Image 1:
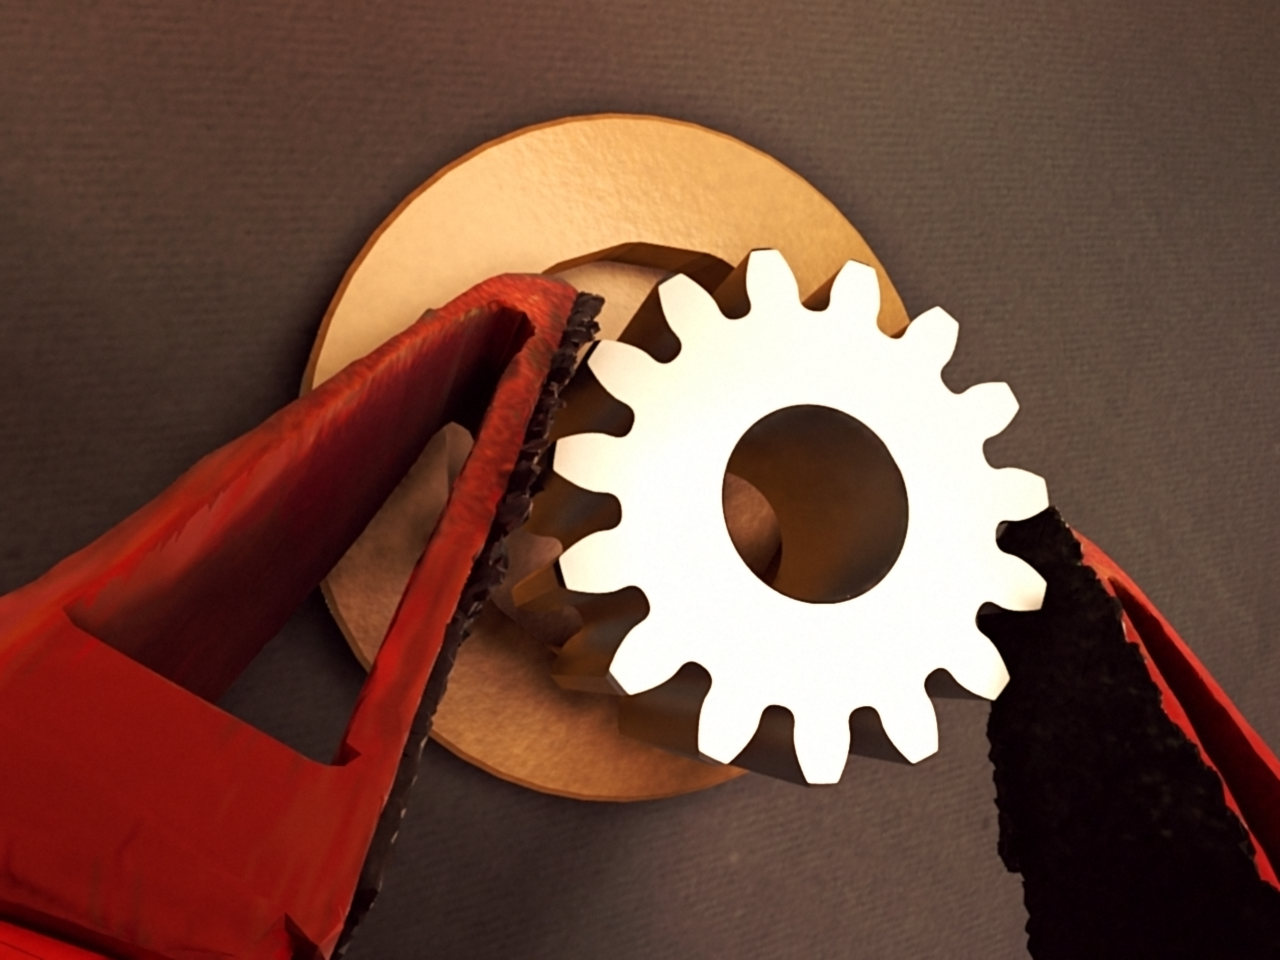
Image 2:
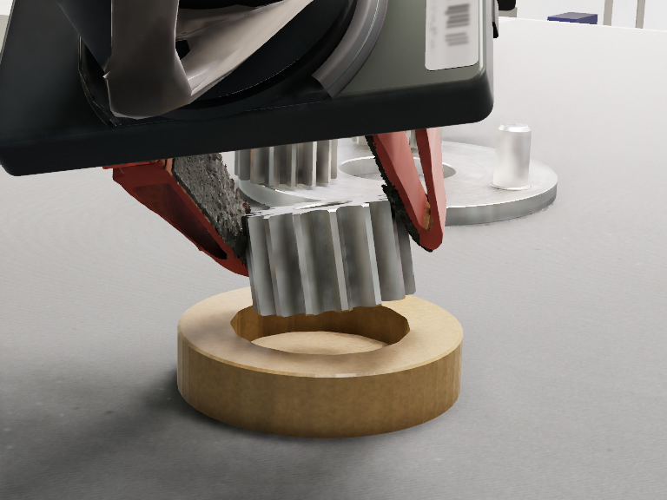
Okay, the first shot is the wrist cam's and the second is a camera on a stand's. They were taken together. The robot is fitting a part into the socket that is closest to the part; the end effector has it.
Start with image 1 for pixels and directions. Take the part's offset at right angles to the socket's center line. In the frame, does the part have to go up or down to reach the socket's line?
It has to go up in the frame.
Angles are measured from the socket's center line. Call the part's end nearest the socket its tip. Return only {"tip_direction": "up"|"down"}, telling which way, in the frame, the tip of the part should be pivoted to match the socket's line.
{"tip_direction": "up"}
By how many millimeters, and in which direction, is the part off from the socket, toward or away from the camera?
3 mm away from the camera
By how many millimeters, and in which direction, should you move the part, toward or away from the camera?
3 mm toward the camera
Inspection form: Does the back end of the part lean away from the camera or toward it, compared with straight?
The back end leans 8° toward the camera.
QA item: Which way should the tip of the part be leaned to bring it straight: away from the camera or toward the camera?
The tip should be leaned 8° toward the camera.
